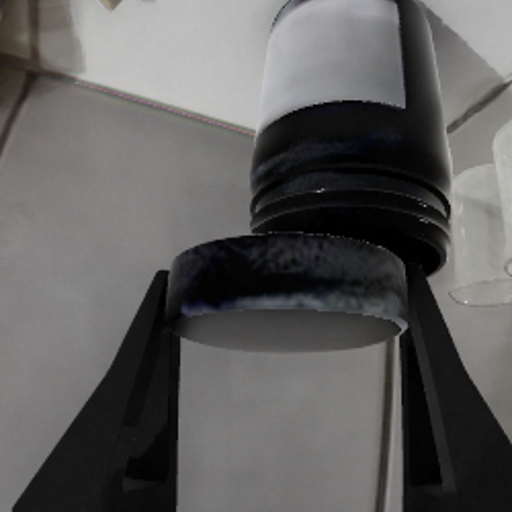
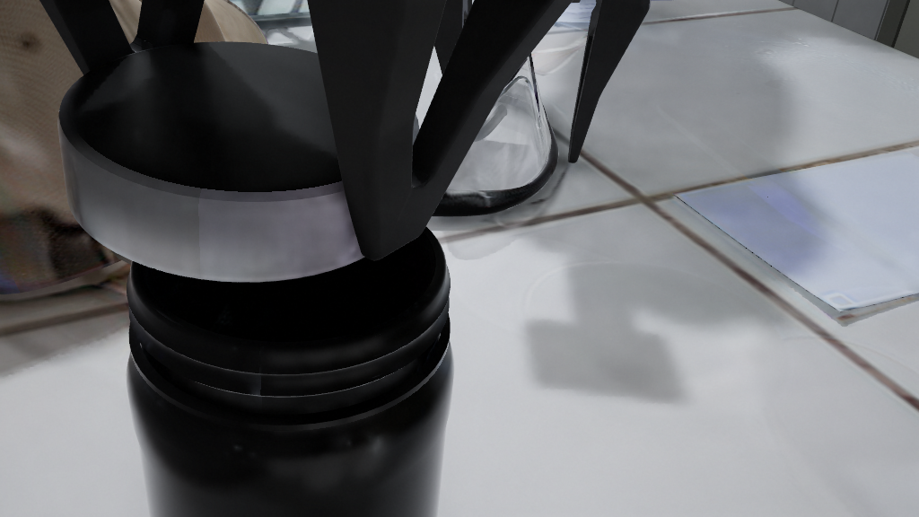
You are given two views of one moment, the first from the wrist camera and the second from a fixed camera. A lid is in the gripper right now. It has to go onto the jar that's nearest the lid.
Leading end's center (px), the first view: [287, 277]
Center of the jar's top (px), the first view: [348, 264]
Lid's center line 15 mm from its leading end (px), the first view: [286, 330]
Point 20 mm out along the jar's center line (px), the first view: [345, 331]
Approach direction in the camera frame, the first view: [0.10, -0.85, 0.51]
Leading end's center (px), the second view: [246, 184]
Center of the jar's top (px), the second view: [292, 254]
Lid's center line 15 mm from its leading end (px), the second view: [246, 115]
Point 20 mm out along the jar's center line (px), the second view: [290, 158]
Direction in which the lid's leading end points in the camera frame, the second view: [-0.14, 0.81, 0.57]
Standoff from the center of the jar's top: 7 mm
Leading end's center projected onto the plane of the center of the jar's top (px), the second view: [248, 213]
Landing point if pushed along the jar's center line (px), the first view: [289, 255]

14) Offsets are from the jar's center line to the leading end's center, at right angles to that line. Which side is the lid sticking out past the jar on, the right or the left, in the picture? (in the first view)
left

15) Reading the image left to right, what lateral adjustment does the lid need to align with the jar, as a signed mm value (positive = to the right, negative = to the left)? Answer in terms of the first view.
+17 mm

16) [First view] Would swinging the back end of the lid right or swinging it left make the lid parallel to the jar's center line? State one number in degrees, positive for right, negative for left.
-4

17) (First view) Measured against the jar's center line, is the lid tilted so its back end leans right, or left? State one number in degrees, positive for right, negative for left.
4

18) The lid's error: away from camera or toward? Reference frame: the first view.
Toward the camera.

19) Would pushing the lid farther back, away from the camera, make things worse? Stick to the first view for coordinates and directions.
No

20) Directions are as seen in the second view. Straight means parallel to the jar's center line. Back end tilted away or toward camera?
toward

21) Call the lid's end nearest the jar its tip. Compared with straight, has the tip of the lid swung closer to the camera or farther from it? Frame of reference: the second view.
farther

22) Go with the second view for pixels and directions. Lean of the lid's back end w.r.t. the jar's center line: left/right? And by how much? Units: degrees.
Right, 3°

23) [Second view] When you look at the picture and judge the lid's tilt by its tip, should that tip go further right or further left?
The tip should go further right.
